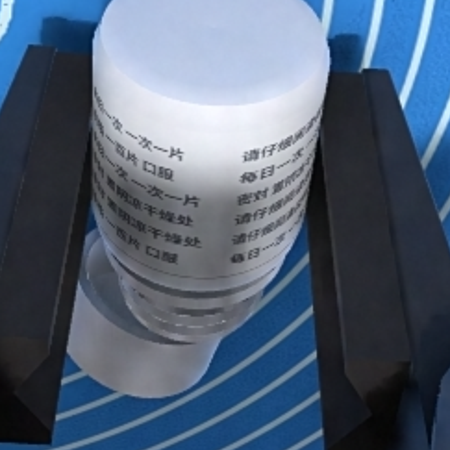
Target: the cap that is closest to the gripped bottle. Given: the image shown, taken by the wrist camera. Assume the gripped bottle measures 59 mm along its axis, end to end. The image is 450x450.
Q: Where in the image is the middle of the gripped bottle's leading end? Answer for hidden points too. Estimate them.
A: [191, 282]
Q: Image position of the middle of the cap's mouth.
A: [157, 275]
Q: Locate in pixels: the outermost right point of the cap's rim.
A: [223, 306]
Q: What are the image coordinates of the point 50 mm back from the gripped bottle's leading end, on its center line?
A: [210, 69]
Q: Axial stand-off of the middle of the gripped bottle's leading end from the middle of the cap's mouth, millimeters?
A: 6.7 mm
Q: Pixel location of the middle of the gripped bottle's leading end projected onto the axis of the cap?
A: [168, 249]
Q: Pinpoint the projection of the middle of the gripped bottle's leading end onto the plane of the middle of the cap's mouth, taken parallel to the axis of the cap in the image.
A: [179, 309]
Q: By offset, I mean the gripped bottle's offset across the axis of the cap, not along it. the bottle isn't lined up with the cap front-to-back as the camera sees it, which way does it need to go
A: back, away from the camera
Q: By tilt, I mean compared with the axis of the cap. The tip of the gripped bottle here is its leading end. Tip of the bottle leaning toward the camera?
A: No
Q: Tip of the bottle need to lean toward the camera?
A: Yes
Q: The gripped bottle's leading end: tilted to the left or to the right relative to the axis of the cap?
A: Right
